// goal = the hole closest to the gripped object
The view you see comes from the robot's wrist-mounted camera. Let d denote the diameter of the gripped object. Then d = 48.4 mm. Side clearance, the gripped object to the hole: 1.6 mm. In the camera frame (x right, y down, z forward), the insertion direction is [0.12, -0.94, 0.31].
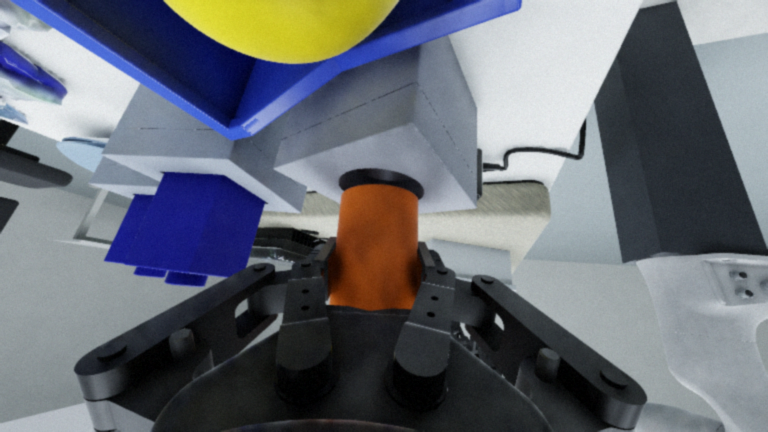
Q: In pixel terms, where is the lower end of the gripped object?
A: (379, 199)
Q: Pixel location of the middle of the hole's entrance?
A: (381, 189)
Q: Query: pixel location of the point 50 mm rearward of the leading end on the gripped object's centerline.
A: (374, 281)
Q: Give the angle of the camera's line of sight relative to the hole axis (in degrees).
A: 66.1°
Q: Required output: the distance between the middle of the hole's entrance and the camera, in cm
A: 15.2 cm
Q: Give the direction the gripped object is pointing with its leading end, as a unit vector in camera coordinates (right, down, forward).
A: [0.05, -0.95, 0.30]
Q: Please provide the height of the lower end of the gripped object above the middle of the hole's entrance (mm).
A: 4.7 mm
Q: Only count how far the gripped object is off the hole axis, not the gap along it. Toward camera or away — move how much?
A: 4.9 mm toward the camera.
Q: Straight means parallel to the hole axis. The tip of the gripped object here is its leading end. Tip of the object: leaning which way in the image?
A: Left
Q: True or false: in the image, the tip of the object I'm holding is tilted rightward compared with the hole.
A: False
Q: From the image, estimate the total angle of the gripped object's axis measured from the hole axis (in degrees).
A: 4.2°
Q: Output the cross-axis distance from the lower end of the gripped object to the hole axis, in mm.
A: 4.9 mm
